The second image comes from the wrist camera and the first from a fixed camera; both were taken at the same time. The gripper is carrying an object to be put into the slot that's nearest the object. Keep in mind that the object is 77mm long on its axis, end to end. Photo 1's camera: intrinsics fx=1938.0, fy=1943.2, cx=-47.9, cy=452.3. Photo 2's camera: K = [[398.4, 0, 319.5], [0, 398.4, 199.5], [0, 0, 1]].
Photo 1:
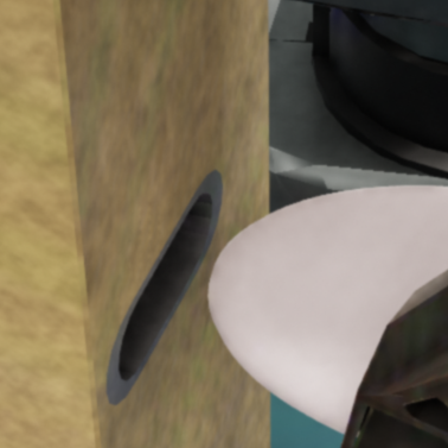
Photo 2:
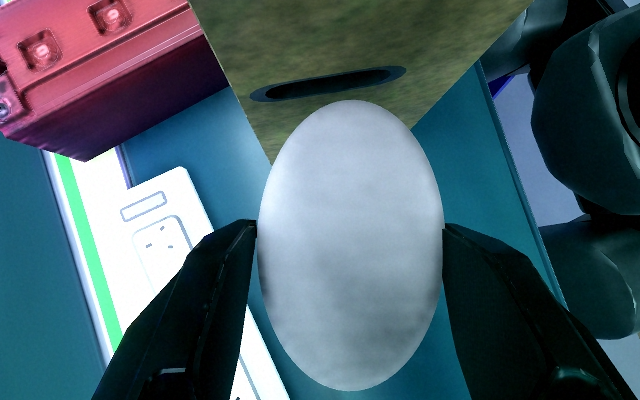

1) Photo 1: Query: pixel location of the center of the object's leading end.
(226, 250)
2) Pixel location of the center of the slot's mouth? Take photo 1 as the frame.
(167, 284)
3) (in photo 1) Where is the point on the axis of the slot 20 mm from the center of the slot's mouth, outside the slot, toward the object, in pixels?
(302, 312)
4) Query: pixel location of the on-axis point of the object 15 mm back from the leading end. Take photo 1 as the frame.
(318, 277)
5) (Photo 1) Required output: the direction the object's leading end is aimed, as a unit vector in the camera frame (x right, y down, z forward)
[-0.78, -0.30, 0.55]
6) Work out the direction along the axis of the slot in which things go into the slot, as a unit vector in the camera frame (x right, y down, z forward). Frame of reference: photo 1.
[-0.90, -0.23, 0.38]
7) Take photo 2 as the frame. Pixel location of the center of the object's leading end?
(353, 100)
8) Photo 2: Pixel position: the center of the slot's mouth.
(328, 84)
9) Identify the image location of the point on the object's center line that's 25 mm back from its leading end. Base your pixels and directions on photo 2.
(352, 186)
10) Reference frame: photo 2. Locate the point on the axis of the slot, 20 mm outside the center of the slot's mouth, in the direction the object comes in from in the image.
(340, 151)
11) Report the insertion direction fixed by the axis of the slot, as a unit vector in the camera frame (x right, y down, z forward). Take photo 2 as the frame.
[-0.17, -0.98, 0.08]
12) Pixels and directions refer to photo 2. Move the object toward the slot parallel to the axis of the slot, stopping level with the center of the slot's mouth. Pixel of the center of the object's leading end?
(349, 77)
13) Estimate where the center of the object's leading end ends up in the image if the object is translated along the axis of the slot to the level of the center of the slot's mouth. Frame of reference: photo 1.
(181, 242)
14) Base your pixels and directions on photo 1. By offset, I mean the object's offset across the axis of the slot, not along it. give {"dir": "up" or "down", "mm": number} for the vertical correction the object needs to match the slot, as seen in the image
{"dir": "down", "mm": 6.3}
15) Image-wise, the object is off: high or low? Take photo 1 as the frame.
High
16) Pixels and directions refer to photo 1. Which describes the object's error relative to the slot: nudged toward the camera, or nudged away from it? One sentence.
It's nudged away from the camera.
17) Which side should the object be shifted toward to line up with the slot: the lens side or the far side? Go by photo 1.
the lens side
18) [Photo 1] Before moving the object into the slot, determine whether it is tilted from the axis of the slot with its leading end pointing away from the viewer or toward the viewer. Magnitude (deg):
12 degrees away
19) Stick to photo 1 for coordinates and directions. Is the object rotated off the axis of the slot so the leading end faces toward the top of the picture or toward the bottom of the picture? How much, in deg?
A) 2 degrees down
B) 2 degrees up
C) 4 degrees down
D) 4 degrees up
D
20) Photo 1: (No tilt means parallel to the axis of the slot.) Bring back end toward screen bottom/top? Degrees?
Toward screen top, 4°
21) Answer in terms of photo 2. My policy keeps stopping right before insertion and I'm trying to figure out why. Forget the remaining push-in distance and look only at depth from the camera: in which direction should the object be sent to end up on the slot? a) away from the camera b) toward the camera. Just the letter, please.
a
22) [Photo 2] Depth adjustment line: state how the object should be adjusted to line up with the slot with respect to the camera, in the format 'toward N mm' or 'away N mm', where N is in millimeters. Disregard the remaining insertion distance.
away 2.1 mm
